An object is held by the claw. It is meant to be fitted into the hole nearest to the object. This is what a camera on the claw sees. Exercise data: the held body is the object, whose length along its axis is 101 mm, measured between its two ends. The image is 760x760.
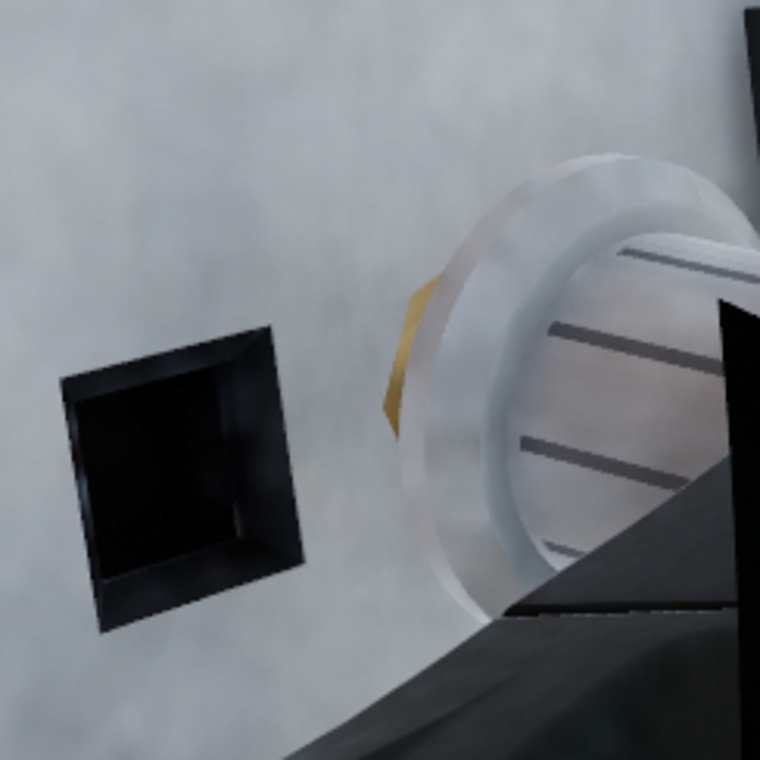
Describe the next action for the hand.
Swing the object's rear end 7° up in the image, pivoting on its leading end. Roll it 22° counterclockwise, as seen from its rear end. Move the object 8 mm down in the image and 6 mm closer to the camera. Then guide it straight in.
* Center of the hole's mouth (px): (188, 475)
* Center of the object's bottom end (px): (440, 361)
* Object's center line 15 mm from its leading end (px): (618, 406)
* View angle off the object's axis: 41°
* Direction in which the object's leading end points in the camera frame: [-0.72, -0.15, 0.68]
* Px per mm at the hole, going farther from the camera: 13.7
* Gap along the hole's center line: 15 mm
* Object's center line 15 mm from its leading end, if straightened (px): (624, 375)
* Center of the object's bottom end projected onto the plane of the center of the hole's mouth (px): (281, 350)
